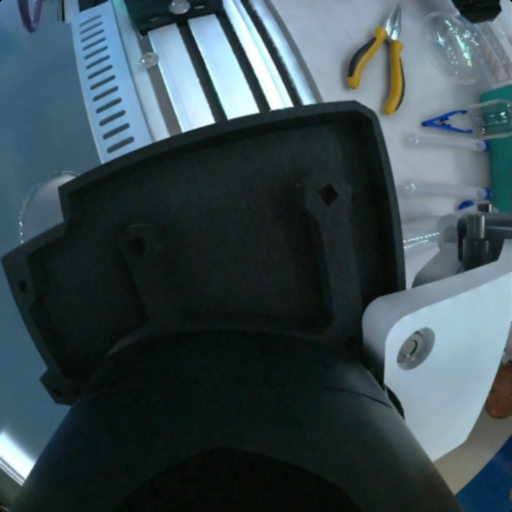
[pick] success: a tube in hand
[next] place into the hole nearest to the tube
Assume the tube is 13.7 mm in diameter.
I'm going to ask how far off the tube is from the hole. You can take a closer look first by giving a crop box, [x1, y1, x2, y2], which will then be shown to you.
[380, 170, 480, 270]
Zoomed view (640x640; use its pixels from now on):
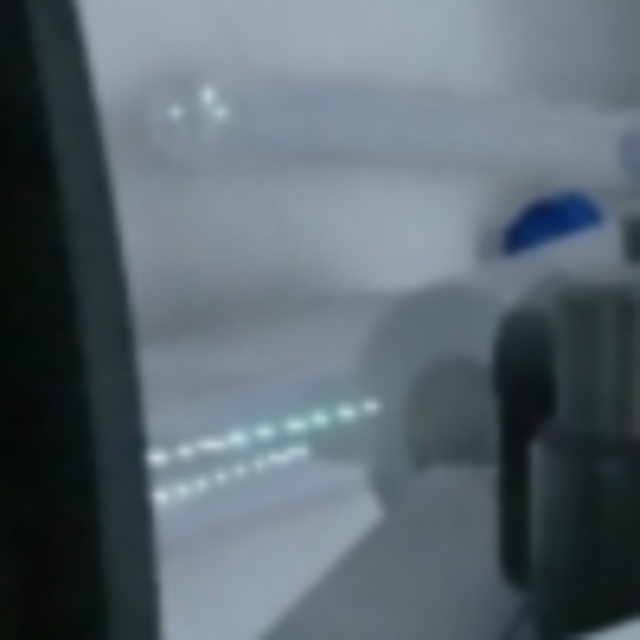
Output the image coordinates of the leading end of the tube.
(339, 426)
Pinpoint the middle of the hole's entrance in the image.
(463, 434)
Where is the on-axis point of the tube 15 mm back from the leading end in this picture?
(216, 461)
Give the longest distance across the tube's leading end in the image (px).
150 px
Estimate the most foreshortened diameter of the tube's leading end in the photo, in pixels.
82 px
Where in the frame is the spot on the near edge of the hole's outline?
(518, 411)
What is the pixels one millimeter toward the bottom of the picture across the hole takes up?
10.1
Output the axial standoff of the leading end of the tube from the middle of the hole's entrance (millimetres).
20 mm
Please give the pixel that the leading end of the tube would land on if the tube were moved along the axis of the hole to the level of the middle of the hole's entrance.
(449, 381)
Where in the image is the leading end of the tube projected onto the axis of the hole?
(353, 482)
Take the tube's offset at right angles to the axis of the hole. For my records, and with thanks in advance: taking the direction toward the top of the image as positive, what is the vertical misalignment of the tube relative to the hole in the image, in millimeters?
+5 mm
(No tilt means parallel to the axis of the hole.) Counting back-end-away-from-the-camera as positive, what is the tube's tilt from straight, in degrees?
12.6 degrees
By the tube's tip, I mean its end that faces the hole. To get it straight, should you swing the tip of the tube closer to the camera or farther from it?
farther
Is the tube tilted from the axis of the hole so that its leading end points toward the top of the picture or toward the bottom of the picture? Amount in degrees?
Down, 4.3°
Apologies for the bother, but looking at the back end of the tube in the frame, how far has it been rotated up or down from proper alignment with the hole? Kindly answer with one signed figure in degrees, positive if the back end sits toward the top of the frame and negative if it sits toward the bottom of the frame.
+4.3°
